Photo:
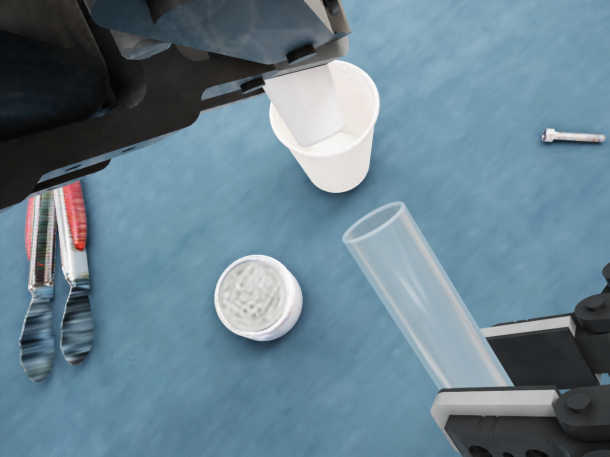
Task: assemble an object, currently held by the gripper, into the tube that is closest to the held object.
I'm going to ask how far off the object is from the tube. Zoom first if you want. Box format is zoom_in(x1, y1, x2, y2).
zoom_in(220, 10, 470, 260)
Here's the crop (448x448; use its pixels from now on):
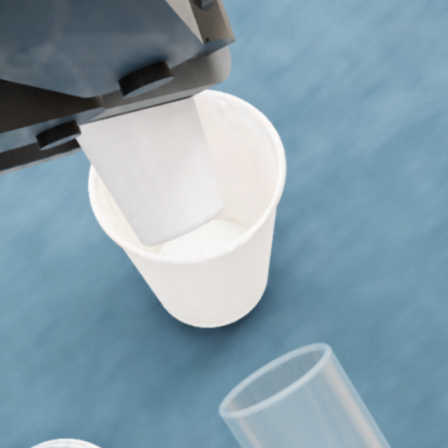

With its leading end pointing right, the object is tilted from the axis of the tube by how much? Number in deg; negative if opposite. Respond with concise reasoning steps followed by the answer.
Leading end at [184, 227]
10 mm back along its center line: [159, 170]
If it were straight, that would be at [151, 174]
The difference has a component of 8.2 px right
At about 6.26 px/mm, that's 8.2 / 6.26 = 1.3 mm
Its tail end leans asin(1.3 / 10) = 7° that way, so its leading end points left
=> -7

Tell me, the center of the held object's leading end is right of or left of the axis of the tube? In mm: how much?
right, 0.9 mm

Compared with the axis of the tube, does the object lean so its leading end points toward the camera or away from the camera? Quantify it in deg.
away, 6°

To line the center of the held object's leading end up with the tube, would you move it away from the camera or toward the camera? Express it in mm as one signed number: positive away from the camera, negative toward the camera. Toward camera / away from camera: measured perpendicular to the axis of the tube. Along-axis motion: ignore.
-5.6
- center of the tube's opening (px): [272, 377]
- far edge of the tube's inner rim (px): [265, 366]
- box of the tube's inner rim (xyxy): [223, 345, 322, 409]
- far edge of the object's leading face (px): [181, 221]
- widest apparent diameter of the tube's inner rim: 114 px
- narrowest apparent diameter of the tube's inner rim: 28 px
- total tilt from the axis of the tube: 10°
